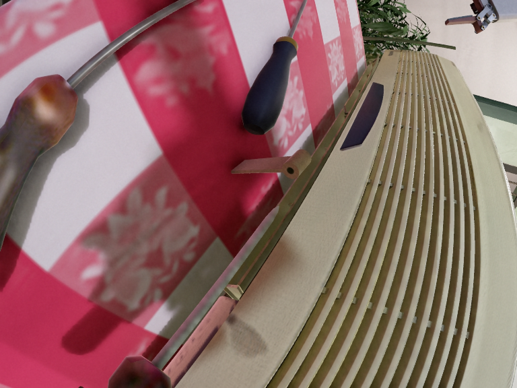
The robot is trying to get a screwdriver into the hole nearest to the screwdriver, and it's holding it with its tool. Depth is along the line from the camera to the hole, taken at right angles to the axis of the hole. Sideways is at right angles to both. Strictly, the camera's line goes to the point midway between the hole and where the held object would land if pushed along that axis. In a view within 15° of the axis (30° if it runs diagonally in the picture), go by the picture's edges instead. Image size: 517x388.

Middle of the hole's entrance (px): x=290, y=170
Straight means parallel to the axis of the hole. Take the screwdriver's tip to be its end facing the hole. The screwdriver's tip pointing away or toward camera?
away
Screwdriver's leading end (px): x=278, y=206
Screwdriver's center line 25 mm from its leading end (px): x=258, y=234
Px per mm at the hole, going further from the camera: 1.1
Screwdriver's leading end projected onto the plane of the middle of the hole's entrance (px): x=300, y=180
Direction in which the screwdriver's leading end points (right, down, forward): [0.47, -0.53, 0.70]
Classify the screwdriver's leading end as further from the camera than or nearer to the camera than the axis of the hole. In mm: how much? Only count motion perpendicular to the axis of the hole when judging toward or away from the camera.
1.0 mm further
